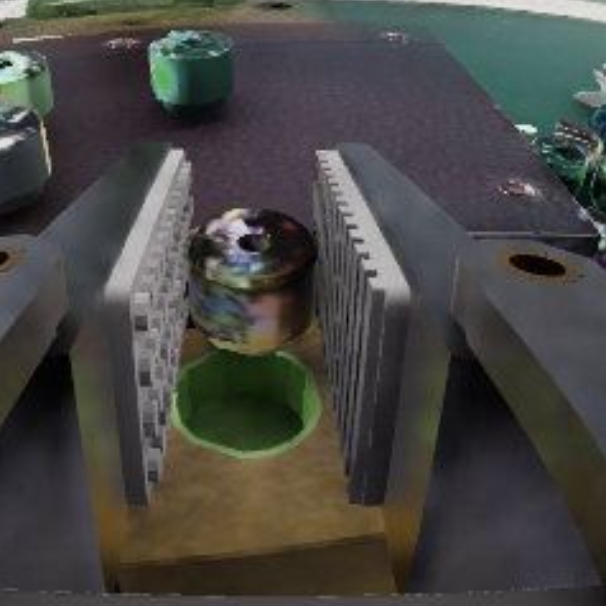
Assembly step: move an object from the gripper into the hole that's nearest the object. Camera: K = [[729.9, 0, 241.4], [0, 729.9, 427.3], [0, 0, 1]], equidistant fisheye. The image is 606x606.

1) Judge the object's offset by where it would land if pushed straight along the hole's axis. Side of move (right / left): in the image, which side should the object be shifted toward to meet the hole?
Left

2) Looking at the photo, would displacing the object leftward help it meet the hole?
Yes

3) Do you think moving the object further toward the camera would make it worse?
No

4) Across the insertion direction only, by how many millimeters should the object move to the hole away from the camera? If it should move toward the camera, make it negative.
-10.5 mm

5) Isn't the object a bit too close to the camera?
No
